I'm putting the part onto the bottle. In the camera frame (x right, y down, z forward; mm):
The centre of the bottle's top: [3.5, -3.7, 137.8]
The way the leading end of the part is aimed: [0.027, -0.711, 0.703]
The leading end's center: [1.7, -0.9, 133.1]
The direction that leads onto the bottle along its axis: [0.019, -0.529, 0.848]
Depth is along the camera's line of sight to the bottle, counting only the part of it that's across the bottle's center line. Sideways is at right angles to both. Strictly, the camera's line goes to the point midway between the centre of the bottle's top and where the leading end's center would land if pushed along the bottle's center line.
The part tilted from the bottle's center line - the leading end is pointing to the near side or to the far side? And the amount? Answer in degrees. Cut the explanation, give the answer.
Near side, 13°
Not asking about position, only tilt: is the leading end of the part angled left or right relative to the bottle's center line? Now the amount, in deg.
Right, 1°
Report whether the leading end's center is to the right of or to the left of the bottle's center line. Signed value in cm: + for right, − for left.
-0.2
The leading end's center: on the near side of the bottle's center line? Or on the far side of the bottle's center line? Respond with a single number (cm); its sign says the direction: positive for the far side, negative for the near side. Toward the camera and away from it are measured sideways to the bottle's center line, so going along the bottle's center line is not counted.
0.0
